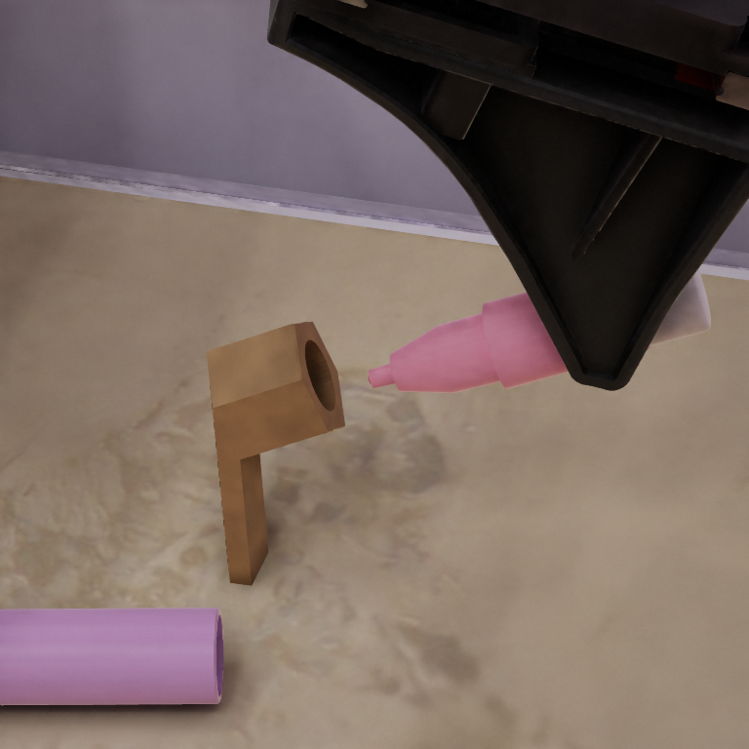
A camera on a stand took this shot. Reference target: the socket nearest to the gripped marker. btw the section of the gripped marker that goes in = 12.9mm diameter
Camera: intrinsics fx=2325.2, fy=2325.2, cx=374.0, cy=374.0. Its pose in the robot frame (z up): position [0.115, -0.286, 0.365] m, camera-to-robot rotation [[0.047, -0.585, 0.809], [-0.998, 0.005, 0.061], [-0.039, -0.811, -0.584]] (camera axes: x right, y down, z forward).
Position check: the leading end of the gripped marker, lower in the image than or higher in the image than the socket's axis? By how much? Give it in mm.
4.3 mm lower
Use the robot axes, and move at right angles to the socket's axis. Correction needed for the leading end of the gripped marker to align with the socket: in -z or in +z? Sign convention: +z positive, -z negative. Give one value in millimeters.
2.7
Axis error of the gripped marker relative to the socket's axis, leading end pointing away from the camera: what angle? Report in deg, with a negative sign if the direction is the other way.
-1
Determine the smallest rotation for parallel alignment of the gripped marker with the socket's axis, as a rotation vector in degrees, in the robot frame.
[-3, 0, 0]
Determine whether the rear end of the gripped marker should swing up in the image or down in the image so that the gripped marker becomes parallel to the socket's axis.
Up
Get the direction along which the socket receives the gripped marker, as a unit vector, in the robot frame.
[0.00, 0.94, -0.35]
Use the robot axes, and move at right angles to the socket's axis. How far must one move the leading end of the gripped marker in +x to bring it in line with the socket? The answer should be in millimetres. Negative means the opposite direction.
3.5
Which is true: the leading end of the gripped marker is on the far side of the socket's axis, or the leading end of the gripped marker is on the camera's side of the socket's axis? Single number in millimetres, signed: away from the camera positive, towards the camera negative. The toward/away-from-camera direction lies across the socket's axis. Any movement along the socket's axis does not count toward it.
-1.3
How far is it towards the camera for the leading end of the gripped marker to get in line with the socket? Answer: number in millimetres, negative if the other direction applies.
-1.3
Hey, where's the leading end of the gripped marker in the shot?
[367, 380]
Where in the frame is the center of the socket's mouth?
[320, 375]
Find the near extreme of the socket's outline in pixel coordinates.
[309, 378]
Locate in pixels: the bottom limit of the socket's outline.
[331, 411]
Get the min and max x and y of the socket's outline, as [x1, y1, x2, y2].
[304, 340, 335, 411]
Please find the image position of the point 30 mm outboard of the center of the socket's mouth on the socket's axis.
[441, 336]
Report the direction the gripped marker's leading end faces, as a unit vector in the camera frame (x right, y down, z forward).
[-0.94, 0.25, 0.24]
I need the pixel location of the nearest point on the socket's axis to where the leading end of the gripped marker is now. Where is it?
[363, 361]
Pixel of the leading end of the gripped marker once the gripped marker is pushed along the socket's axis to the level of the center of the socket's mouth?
[324, 394]
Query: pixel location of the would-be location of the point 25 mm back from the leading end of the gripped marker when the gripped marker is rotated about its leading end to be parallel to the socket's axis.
[469, 348]
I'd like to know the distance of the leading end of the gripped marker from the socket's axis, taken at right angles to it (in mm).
4.5
